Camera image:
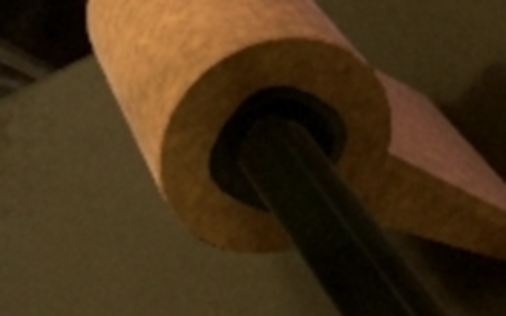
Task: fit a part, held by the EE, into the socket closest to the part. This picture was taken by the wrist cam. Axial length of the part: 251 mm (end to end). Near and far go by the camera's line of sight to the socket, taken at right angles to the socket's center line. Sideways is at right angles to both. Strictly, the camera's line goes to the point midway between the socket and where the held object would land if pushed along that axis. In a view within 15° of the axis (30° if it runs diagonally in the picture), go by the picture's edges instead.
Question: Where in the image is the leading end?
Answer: (270, 143)
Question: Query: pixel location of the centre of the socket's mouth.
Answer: (278, 150)
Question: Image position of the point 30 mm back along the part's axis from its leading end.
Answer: (377, 292)
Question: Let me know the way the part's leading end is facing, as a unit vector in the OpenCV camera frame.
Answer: [-0.36, -0.51, 0.78]
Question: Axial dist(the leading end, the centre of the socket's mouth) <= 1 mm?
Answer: no
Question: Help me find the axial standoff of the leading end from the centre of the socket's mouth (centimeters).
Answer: 0.3 cm
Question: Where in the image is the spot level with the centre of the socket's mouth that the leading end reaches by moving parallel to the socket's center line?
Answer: (261, 130)
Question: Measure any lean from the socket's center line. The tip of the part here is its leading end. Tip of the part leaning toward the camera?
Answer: Yes
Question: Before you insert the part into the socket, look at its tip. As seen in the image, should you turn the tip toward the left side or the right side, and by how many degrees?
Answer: The right side, 2 degrees
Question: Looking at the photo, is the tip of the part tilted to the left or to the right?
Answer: To the left.
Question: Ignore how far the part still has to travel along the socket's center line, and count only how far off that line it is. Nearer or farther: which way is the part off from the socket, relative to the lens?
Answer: Nearer
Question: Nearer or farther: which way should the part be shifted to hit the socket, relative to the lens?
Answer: Farther
